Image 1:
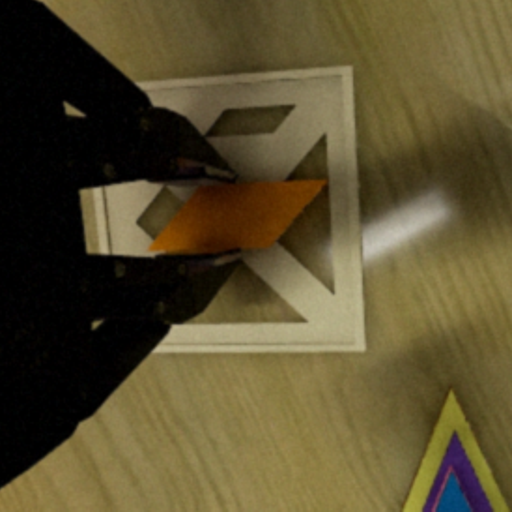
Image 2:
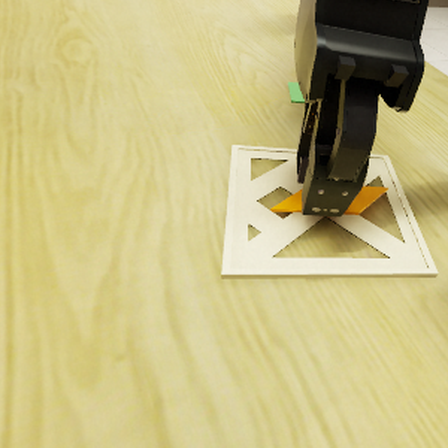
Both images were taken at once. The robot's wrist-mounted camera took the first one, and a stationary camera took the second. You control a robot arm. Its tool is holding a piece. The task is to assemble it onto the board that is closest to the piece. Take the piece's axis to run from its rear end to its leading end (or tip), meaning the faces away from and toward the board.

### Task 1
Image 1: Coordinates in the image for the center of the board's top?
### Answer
(225, 218)

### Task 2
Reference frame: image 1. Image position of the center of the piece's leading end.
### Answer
(236, 216)

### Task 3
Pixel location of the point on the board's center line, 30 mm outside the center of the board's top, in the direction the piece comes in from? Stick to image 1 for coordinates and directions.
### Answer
(182, 220)

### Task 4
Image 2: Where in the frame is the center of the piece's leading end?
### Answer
(333, 199)

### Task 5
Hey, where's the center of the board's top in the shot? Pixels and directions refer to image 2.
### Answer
(322, 203)

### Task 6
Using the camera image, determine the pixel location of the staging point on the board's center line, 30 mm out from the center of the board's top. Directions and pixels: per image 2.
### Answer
(329, 169)

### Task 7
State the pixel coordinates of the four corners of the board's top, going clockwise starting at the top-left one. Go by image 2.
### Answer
(237, 149), (383, 158), (429, 270), (230, 271)

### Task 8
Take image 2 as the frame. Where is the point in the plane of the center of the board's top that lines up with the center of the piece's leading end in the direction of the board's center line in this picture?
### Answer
(333, 202)

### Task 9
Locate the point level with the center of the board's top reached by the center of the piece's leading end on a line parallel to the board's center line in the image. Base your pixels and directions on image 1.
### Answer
(240, 216)

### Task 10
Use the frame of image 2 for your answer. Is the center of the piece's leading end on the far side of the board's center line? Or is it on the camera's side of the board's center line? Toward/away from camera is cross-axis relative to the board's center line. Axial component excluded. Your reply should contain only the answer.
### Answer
far side

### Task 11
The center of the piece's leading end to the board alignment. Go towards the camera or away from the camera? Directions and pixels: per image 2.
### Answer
towards

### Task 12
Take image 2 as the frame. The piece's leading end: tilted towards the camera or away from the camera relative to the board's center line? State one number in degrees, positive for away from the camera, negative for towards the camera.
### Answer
0

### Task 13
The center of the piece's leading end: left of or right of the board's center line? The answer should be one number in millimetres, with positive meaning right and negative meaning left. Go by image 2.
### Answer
7

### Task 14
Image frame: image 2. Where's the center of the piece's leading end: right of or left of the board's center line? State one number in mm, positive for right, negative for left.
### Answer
7

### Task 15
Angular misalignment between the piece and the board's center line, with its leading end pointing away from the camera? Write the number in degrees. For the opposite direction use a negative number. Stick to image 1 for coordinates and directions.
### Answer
0
